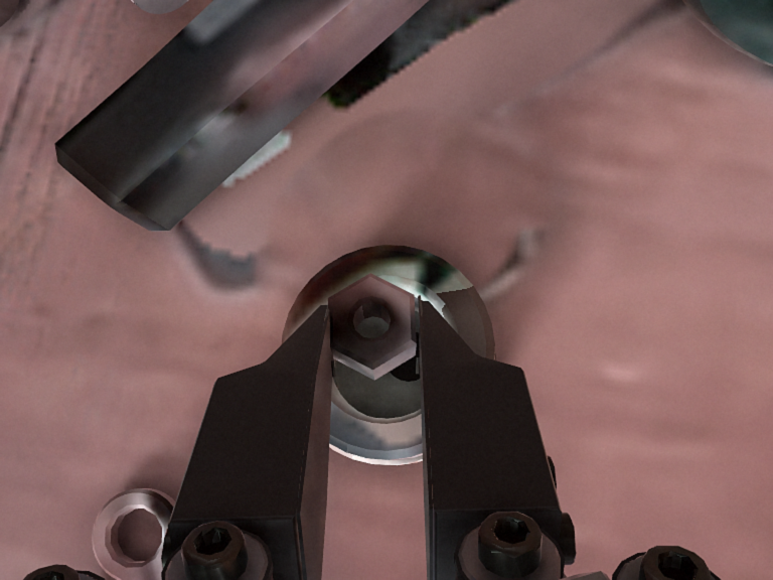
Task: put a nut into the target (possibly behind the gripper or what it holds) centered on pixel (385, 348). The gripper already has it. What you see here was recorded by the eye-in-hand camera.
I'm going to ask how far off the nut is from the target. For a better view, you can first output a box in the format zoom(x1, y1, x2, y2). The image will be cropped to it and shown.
zoom(140, 210, 450, 520)
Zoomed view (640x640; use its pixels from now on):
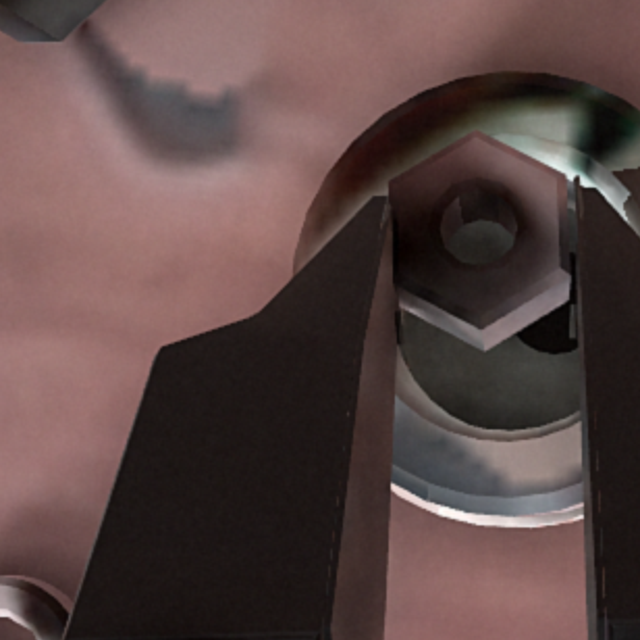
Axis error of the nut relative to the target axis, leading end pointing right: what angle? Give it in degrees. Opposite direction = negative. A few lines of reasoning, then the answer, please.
Leading end at (482, 257)
10 mm back along its center line: (478, 225)
If it were straight, that would be at (462, 236)
The difference has a component of 15.8 px right
At about 12.91 px/mm, that's 15.8 / 12.91 = 1.2 mm
Its back end leans asin(1.2 / 10) = 7° that way, so its leading end points left
Final answer: -7
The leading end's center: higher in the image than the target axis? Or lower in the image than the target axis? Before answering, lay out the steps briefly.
Leading end at (482, 257), target at (506, 284)
Gap along the axis ≈ 3.5 mm
Pushed straight in, it lands at (489, 264)
Its miss has a component of 21.3 px up in the image
Scale that way ≈ 11.8 px/mm
Offset = 21.3 / 11.8 = 1.8 mm
Final answer: Higher
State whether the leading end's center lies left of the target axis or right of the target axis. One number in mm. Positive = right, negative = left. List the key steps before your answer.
Leading end at (482, 257), target at (506, 284)
Gap along the axis ≈ 3.5 mm
Pushed straight in, it lands at (489, 264)
Its miss has a component of 17.3 px left
Scale that way ≈ 11.74 px/mm
Offset = 17.3 / 11.74 = 1.5 mm
Final answer: -1.5
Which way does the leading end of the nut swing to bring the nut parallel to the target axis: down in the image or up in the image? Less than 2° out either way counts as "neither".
Up
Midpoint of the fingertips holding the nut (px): (480, 196)
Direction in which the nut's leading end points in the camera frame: [0.02, 0.30, 0.95]
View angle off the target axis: 12°
